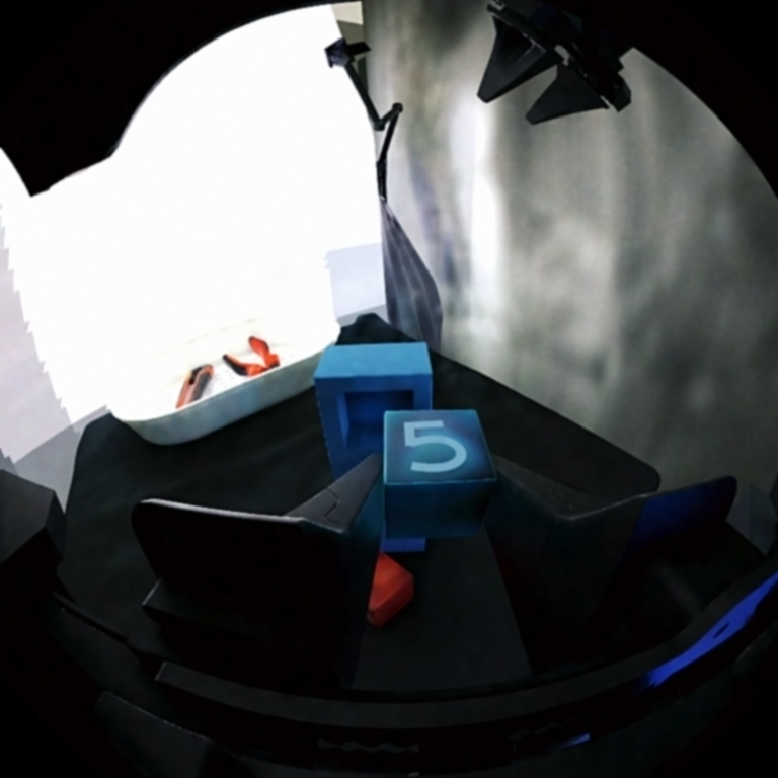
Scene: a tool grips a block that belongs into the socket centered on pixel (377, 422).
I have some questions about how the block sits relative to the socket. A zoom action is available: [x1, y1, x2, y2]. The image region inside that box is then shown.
[250, 250, 560, 560]
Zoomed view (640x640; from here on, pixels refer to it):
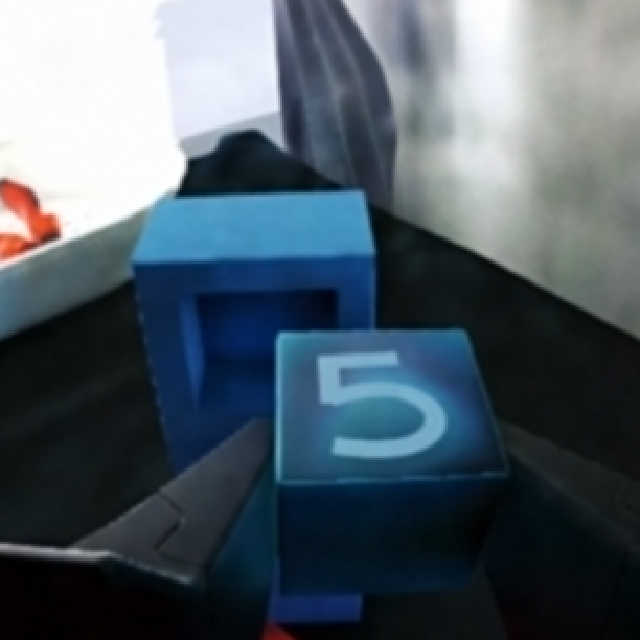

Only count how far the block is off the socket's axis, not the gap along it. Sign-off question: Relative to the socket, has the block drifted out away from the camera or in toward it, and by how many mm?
In toward the camera, 11 mm

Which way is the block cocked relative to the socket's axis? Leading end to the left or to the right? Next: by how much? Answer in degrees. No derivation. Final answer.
1° left

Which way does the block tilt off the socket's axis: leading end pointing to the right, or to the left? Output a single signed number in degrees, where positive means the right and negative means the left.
-1

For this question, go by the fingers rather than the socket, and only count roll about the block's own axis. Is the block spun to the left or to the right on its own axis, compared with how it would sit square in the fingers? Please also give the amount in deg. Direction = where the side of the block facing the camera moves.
1° right

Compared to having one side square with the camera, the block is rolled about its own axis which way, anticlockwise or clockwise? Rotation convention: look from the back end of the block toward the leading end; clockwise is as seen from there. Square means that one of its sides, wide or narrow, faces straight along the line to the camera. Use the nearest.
clockwise

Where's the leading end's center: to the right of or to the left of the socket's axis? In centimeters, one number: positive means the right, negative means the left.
2.0

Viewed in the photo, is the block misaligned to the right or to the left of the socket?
Right

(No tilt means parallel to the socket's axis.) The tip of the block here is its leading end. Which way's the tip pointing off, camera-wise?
Toward the camera.

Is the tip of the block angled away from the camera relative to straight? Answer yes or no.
no

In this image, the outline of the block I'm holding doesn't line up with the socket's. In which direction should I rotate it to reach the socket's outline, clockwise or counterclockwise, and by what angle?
Counterclockwise, 2°.

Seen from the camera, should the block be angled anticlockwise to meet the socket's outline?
Yes

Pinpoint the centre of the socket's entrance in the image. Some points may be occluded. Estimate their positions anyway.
[262, 355]

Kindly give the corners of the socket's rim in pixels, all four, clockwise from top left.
[176, 293], [338, 288], [338, 410], [196, 413]

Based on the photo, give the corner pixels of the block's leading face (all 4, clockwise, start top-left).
[277, 330], [465, 327], [439, 451], [279, 456]

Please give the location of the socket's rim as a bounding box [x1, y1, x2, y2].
[176, 288, 338, 413]

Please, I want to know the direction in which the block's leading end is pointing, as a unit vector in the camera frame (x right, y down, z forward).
[-0.01, -0.58, 0.82]

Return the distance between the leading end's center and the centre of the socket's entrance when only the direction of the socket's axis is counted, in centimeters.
2.7

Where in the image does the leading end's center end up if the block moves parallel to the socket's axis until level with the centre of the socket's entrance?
[356, 310]
